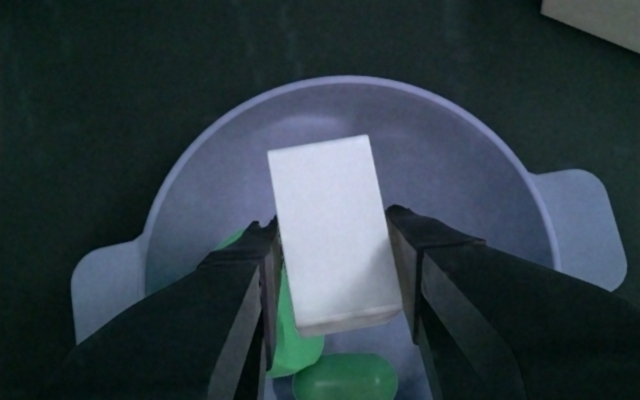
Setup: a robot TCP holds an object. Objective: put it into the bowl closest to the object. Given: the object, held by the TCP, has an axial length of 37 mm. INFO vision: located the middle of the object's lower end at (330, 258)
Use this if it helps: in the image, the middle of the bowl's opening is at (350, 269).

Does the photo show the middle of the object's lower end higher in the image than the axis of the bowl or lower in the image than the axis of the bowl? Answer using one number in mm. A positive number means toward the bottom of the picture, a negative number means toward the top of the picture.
+0.6
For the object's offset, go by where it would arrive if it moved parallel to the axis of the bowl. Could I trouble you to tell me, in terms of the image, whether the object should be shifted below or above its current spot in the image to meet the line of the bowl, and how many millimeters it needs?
Above, 0.6 mm
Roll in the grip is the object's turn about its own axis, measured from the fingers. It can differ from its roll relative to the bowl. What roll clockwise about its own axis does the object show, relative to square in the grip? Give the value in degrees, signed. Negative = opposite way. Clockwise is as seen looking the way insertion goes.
-7
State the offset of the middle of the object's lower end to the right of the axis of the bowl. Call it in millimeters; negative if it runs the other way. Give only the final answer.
-6.1
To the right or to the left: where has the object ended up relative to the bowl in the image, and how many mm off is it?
To the left, 6.1 mm
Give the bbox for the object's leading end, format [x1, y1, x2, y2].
[276, 182, 386, 339]
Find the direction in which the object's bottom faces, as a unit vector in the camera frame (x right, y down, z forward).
[0.00, 0.26, 0.97]
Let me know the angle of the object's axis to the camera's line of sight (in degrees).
10°
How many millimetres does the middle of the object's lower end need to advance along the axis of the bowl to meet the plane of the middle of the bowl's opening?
Hard to tell when looking along the axis: roughly 14 to 34 mm. A side view would help.
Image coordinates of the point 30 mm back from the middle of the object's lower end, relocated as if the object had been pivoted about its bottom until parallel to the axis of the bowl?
(333, 233)
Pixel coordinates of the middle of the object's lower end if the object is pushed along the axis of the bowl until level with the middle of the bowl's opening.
(328, 271)
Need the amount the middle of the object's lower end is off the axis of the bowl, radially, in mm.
6.1 mm
